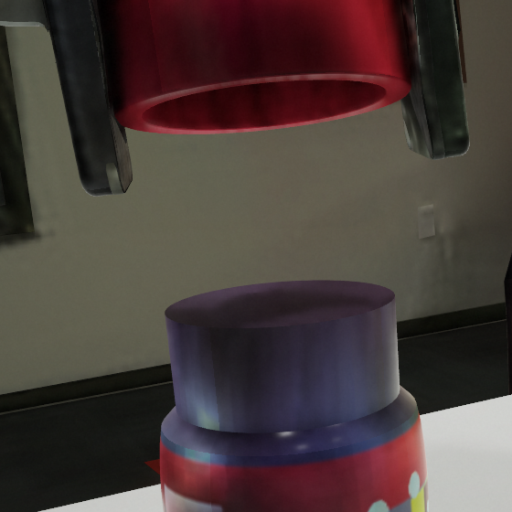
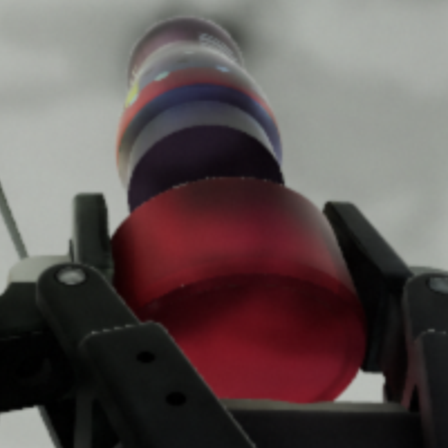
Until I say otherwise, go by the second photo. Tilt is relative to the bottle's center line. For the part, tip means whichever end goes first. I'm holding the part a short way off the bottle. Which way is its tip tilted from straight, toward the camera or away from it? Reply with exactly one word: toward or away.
toward
